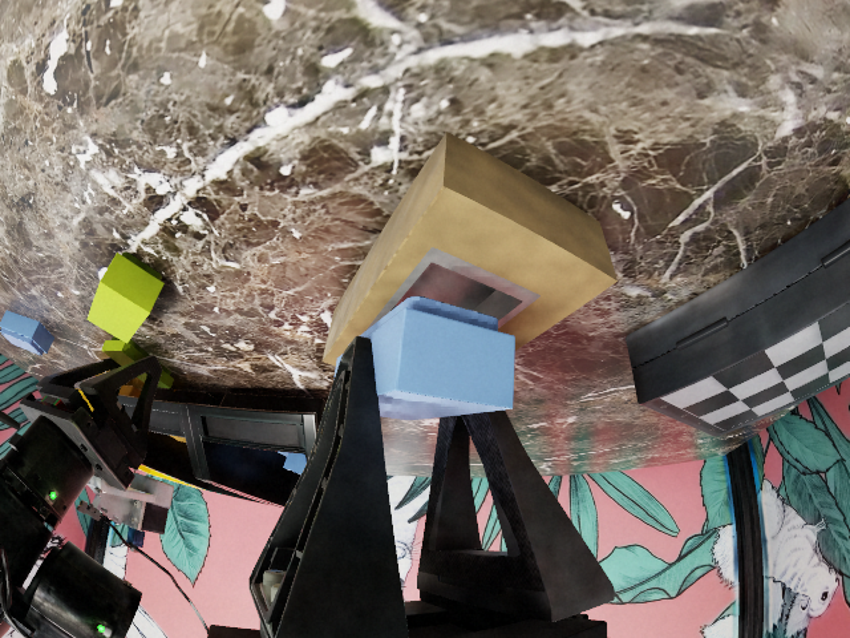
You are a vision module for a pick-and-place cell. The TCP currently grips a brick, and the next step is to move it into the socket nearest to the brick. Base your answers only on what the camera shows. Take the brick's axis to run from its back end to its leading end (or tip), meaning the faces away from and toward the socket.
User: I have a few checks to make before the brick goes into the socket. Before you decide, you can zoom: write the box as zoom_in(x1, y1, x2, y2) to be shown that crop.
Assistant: zoom_in(170, 70, 610, 510)
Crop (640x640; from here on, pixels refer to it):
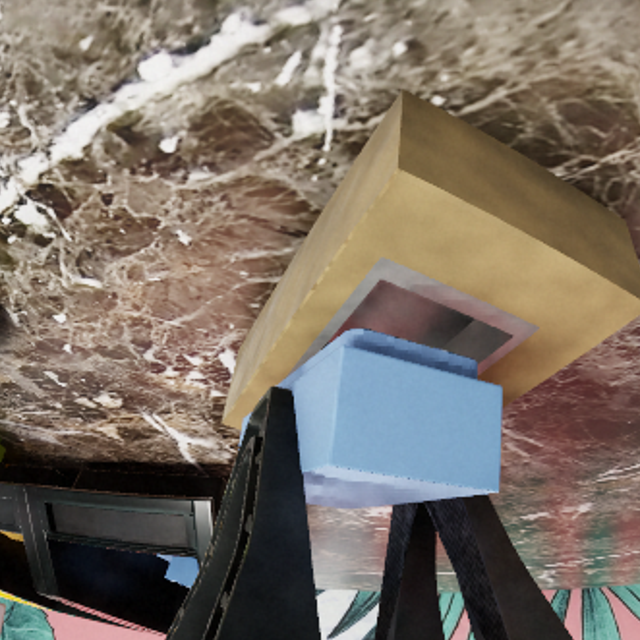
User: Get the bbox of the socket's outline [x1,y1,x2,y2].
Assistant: [271, 278, 514, 442]
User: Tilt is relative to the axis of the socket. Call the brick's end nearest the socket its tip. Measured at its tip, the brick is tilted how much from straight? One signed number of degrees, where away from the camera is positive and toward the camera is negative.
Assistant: -14°
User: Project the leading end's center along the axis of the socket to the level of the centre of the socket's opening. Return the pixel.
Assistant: [357, 334]
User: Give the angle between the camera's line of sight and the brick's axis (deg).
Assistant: 72
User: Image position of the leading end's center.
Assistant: [352, 383]
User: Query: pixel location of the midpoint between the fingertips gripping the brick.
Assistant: [354, 427]
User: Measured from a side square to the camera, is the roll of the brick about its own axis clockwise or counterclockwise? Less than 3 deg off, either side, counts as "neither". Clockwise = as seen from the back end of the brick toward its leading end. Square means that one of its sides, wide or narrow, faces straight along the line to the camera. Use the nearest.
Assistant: clockwise
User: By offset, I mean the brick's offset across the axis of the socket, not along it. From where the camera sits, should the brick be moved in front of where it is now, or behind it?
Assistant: behind
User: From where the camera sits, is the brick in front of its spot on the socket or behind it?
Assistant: in front
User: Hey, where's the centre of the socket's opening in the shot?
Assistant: [377, 378]
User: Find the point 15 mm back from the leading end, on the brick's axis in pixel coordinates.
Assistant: [345, 452]
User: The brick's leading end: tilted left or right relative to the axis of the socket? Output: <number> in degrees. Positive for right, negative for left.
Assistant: 0
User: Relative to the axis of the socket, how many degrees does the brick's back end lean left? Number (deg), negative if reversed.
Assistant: 0
